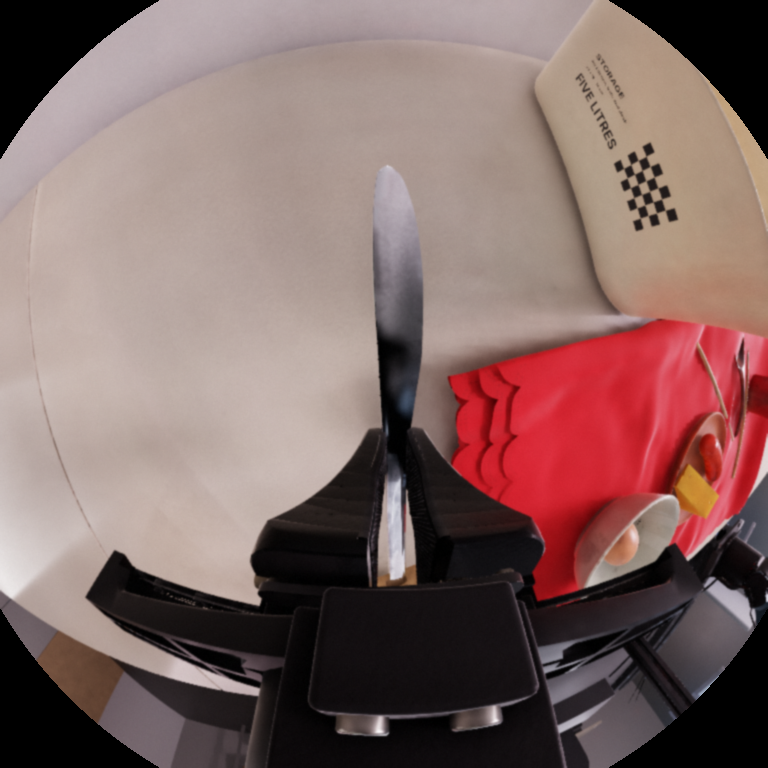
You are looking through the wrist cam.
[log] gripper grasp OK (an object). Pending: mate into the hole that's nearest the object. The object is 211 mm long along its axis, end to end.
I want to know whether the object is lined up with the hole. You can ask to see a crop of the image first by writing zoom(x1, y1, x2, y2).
zoom(340, 540, 440, 640)
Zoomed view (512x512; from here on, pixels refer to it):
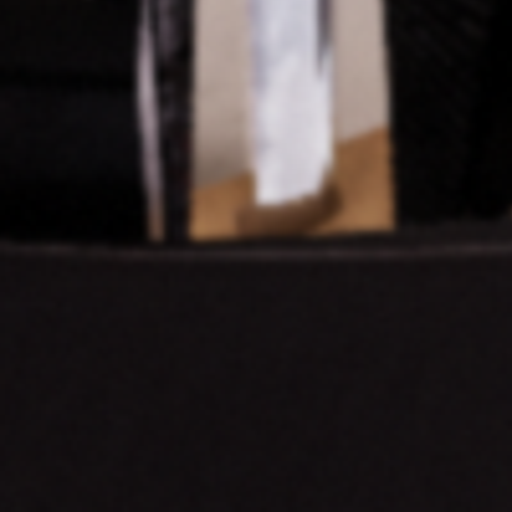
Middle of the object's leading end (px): (293, 191)
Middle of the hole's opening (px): (288, 211)
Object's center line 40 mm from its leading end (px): (292, 24)
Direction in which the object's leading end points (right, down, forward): [0.03, 0.90, 0.44]
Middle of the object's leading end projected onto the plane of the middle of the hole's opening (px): (293, 199)
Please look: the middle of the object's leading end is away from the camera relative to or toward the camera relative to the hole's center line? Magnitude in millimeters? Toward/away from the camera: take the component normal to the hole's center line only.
Away, 1.6 mm
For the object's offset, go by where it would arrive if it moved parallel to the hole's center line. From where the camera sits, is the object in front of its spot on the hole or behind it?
behind
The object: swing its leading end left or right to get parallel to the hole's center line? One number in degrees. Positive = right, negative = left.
1
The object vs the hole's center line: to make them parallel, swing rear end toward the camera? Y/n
Yes
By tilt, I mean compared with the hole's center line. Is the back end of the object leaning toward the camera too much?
No
